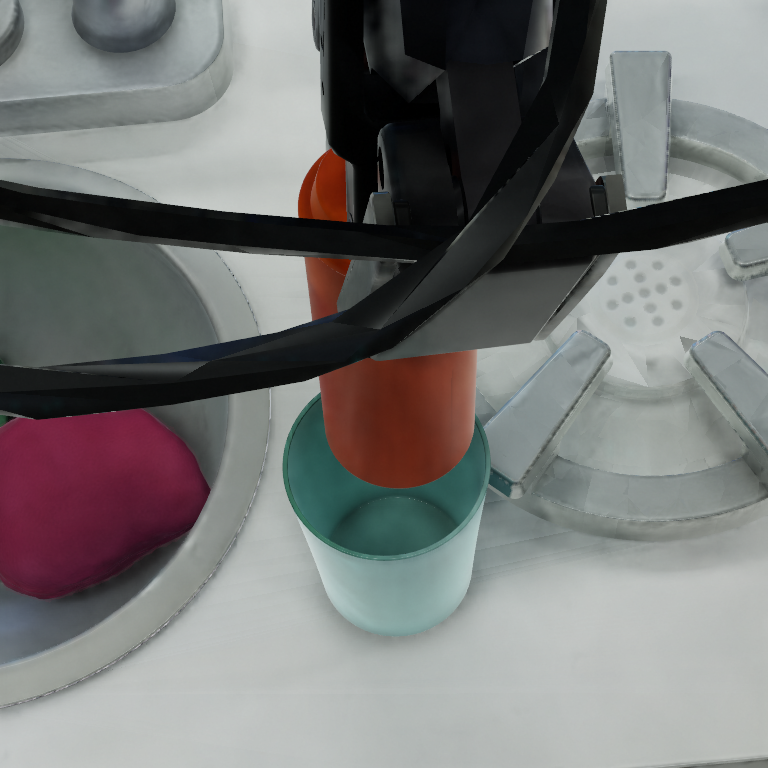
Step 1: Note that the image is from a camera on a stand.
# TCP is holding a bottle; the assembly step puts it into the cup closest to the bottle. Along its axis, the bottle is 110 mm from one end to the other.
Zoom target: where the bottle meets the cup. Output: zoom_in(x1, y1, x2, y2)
zoom_in(160, 140, 590, 570)
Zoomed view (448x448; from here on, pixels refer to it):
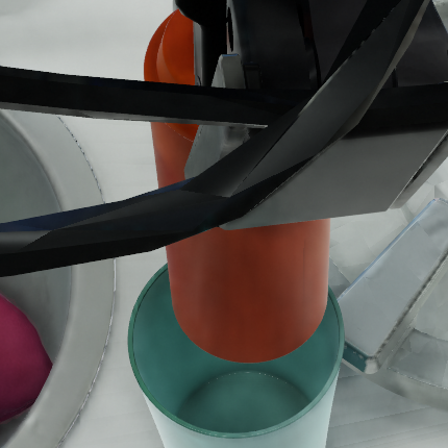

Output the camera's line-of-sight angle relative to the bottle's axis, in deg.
30°

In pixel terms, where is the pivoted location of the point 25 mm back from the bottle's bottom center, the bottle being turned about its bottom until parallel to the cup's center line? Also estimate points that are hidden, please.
(245, 246)

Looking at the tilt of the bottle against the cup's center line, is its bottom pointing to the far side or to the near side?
near side

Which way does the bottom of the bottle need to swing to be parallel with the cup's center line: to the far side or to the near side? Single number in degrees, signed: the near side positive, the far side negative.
-5

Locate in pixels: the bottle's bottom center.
(249, 297)

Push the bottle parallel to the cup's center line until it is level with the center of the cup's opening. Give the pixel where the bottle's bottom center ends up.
(250, 304)

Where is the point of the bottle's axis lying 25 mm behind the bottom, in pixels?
(247, 236)

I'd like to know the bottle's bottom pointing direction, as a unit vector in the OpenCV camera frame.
[0.03, 0.51, 0.86]

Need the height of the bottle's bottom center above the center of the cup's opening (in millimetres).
4 mm

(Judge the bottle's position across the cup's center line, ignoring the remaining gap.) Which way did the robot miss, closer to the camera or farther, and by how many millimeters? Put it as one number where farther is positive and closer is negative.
+7 mm

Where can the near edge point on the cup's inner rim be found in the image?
(244, 432)

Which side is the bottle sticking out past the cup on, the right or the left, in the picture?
right

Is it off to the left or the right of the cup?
right

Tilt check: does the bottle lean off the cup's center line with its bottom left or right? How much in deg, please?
left, 1°

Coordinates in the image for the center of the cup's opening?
(235, 335)

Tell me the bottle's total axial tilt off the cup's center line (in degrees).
5°
